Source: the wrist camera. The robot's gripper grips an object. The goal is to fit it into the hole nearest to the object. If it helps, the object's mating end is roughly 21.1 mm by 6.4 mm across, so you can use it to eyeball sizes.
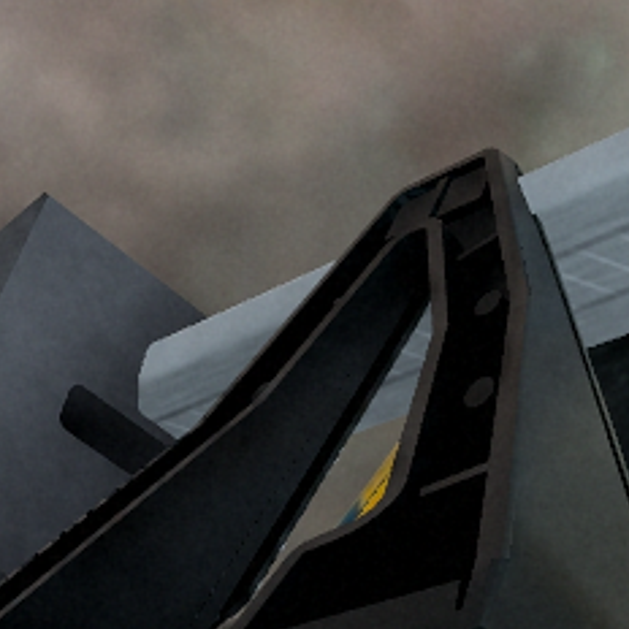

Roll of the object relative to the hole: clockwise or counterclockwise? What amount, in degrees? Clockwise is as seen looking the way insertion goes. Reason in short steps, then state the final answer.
Across its leading end, its midline runs from [134, 387] to [218, 449]
Matched to the hole, that would run from [135, 383] to [216, 453]
So it's rolled about 5° counterclockwise
Answer: 5° counterclockwise
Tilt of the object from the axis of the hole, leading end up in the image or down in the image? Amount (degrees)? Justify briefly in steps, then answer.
Leading end at [177, 419]
50 mm back along its center line: [507, 287]
If it were straight, that would be at [476, 217]
The difference has a component of 74.2 px down in the image
At about 9.55 px/mm, that's 74.2 / 9.55 = 7.8 mm
Its tail end leans asin(7.8 / 50) = 9° that way, so its leading end points up in the image
Answer: 9° up
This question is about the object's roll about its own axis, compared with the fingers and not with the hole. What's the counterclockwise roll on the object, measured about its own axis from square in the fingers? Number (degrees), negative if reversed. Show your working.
Across its leading end, its midline runs from [134, 387] to [218, 449]
Square in the fingers, that would run from [135, 383] to [216, 453]
So it's rolled about 5° counterclockwise
Answer: +5
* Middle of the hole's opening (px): [134, 450]
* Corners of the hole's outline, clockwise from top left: [73, 379], [207, 474], [194, 519], [56, 423]
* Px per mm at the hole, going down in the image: 7.9
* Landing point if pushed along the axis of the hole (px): [130, 450]
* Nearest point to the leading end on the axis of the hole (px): [180, 419]
